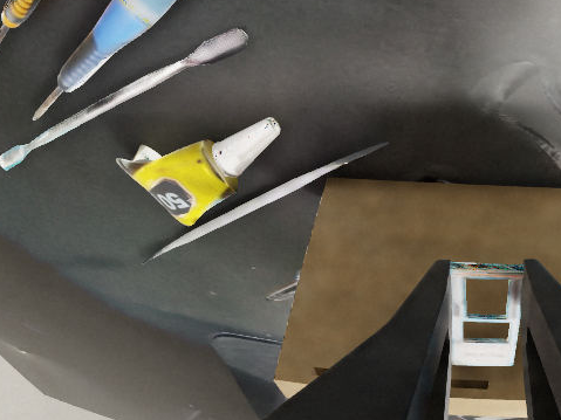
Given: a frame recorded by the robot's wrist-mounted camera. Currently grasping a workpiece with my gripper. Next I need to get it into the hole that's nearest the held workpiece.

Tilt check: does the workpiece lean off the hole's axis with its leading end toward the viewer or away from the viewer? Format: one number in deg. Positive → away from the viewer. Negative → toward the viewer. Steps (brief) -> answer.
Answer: Leading end at (482,364)
30 mm back along its center line: (488,289)
If it were straight, that would be at (487,308)
The difference has a component of 19.8 px away from the viewer
At about 3.95 px/mm, that's 19.8 / 3.95 = 5.0 mm
Its back end leans asin(5.0 / 30) = 10° that way, so its leading end points toward the viewer
Answer: -10

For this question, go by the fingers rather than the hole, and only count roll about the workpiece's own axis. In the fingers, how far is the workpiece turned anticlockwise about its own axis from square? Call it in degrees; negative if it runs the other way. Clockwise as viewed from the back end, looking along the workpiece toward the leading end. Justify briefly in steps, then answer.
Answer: Across its leading end, its midline runs from (451,363) to (512,365)
Square in the fingers, that would run from (451,363) to (512,364)
So it's rolled about 1° clockwise
Answer: -1

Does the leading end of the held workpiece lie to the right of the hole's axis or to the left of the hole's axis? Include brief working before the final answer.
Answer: Leading end at (482,364), hole at (457,383)
Gap along the axis ≈ 16.5 mm
Pushed straight in, it lands at (479,387)
Its miss has a component of 22.1 px to the right
Scale that way ≈ 3.52 px/mm
Offset = 22.1 / 3.52 = 6.3 mm
Answer: Right

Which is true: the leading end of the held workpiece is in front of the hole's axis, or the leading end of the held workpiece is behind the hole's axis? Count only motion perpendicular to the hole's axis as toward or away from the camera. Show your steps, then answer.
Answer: Leading end at (482,364), hole at (457,383)
Gap along the axis ≈ 16.5 mm
Pushed straight in, it lands at (479,387)
Its miss has a component of 2.0 px toward the viewer
Scale that way ≈ 3.18 px/mm
Offset = 2.0 / 3.18 = 0.6 mm
Answer: In front

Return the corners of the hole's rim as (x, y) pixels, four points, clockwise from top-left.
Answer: (427,377), (488,380), (488,389), (426,386)

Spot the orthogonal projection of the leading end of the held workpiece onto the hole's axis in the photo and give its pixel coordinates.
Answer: (457,360)
